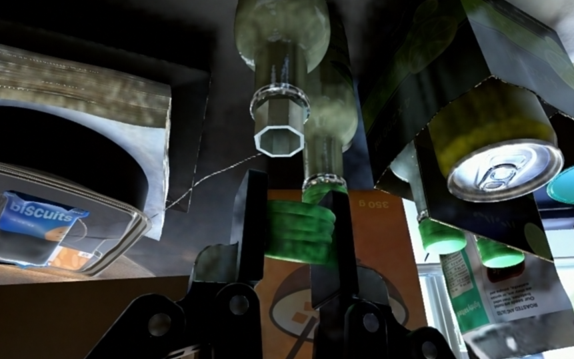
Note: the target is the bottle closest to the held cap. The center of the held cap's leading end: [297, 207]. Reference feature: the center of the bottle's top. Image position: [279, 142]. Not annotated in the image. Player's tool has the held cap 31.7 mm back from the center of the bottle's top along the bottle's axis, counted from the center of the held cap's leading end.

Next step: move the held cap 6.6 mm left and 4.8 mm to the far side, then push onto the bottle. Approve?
No. Swing the held cap's tail end 8° right and 20° to the near side, pivoting on its leading end. Then make that move, and guide it straight on.
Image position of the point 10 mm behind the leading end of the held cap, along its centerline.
[293, 237]
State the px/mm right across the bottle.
2.5
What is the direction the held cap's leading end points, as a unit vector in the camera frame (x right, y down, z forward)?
[0.15, -0.96, 0.23]
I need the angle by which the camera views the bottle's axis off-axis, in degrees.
51
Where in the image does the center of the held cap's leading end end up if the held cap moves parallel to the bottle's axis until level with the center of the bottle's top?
[296, 134]
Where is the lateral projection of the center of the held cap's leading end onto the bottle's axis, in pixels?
[278, 213]
